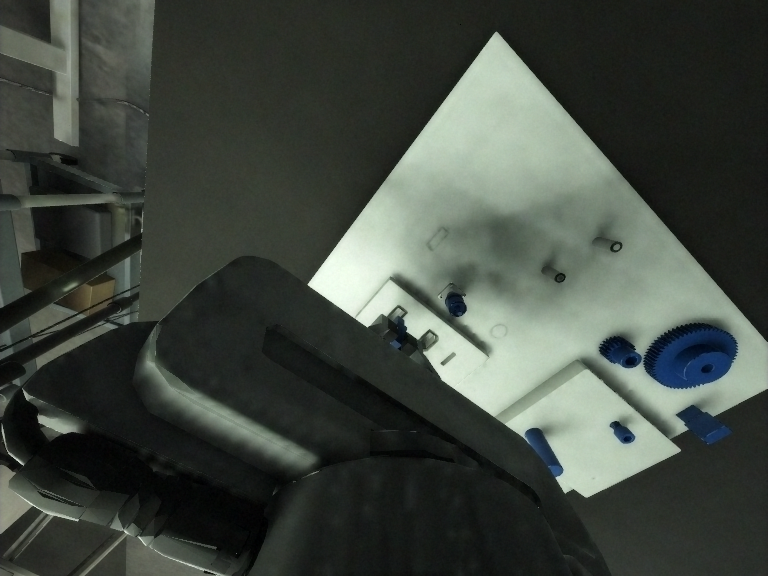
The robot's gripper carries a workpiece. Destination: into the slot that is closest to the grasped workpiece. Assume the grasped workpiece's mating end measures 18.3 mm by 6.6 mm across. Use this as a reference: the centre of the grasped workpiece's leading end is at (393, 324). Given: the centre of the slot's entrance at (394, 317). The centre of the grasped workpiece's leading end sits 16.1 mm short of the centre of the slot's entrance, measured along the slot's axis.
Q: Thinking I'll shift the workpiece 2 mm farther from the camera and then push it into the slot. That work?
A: Not yet. Tilt the workpiece's back end 4° closer to the camera, pivoting on its leading end. Then make that move, and slide it straight in.
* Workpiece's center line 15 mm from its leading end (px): (393, 336)
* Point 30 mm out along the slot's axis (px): (393, 336)
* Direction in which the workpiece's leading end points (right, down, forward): [0.07, -0.43, 0.90]
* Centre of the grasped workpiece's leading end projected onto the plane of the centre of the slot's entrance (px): (394, 315)
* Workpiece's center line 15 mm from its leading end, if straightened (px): (393, 335)
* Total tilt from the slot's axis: 4°
